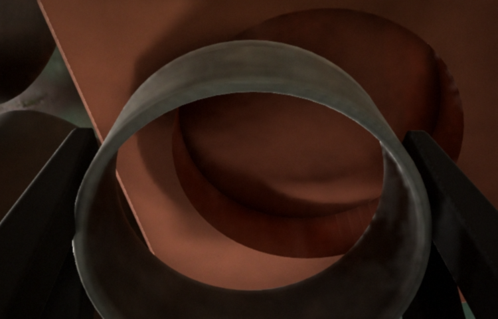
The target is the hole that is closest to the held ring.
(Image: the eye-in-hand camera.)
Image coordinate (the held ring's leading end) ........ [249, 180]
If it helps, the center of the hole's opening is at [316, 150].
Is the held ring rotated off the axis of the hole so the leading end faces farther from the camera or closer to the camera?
farther
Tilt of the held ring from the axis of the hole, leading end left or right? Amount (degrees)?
1° left
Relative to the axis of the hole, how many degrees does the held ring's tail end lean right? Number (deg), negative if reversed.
1
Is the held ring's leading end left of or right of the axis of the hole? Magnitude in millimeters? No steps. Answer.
14.5 mm left
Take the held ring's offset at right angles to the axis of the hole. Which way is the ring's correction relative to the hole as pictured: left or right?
Right
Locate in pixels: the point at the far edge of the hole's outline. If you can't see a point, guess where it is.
[325, 257]
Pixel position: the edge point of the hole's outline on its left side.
[174, 168]
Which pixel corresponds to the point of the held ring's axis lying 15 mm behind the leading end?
[251, 219]
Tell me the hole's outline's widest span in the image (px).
294
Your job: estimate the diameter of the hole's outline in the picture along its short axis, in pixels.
247
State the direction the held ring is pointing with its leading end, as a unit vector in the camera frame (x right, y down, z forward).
[0.00, -0.42, 0.91]
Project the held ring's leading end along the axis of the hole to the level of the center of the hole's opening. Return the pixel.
[249, 157]
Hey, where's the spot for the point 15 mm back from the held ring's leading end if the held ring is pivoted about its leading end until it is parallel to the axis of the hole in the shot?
[251, 228]
